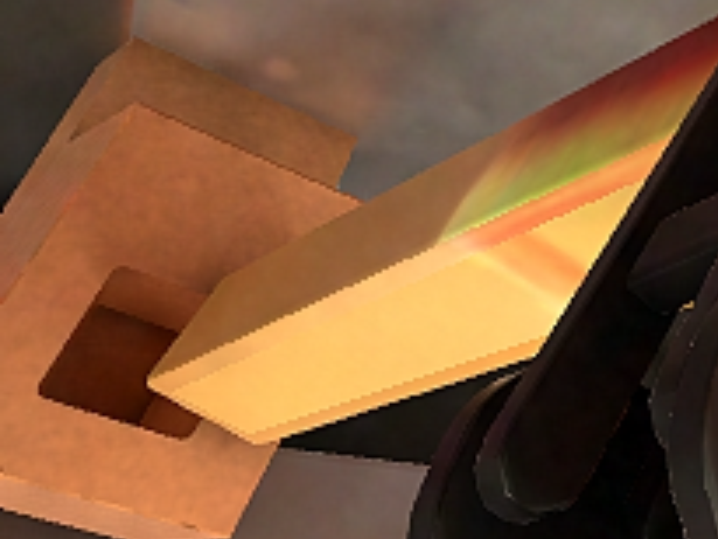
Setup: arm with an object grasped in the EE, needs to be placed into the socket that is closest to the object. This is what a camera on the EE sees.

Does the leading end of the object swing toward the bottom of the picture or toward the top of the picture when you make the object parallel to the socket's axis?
Up

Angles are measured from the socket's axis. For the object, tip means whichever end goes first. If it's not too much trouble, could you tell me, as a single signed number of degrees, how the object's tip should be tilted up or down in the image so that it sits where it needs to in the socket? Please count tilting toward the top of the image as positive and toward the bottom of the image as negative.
+4°

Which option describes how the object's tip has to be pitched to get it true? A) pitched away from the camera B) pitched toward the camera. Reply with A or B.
A

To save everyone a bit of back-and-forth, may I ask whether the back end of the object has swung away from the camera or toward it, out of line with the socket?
Away

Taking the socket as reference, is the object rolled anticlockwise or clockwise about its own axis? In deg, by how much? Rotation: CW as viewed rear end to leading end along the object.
9° clockwise

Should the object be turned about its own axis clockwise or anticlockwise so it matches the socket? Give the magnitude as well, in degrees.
9° anticlockwise

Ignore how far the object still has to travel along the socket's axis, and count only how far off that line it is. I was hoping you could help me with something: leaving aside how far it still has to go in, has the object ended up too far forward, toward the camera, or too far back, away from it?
back
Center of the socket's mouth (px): x=152, y=352
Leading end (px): x=241, y=361
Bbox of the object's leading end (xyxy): [139, 275, 332, 448]
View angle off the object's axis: 23°
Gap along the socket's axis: 3.7 mm
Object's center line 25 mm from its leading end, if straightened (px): x=296, y=346
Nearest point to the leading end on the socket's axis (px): x=159, y=350
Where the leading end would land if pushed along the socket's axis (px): x=233, y=362
